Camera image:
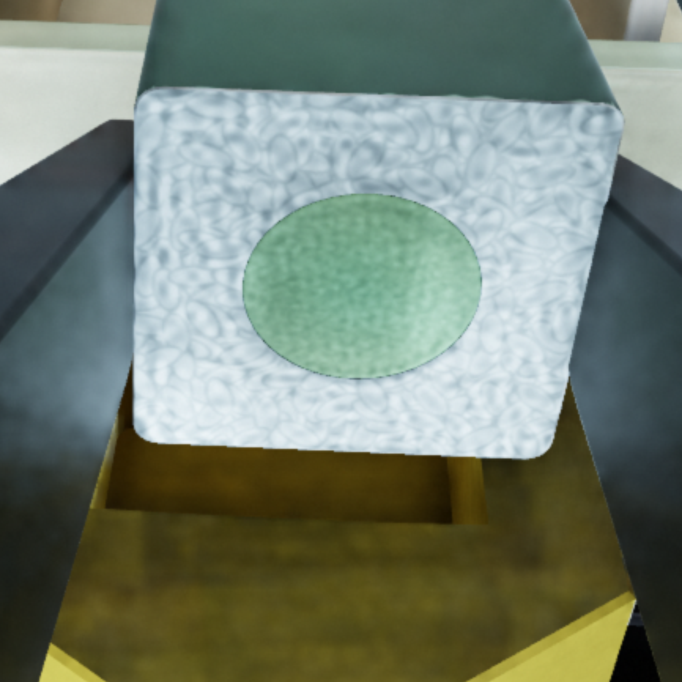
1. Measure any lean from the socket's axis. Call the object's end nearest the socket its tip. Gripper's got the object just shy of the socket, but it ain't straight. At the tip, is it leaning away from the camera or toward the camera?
Toward
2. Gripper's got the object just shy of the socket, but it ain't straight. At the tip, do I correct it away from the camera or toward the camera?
Away
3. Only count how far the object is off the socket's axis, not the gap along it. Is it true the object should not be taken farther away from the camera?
No
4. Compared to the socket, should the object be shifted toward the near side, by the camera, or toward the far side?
Toward the far side, 5 mm.
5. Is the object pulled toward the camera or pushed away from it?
pulled
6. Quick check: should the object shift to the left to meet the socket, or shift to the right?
It should shift to the left.
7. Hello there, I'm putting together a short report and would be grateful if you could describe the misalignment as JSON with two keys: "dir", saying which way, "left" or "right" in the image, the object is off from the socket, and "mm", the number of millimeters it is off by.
{"dir": "right", "mm": 5}
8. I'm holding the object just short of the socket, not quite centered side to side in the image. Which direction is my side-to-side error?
Rightward.
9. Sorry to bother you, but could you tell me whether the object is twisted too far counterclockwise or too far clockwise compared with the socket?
Counterclockwise
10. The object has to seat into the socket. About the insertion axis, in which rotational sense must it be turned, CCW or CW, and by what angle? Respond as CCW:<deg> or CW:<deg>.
CW:2
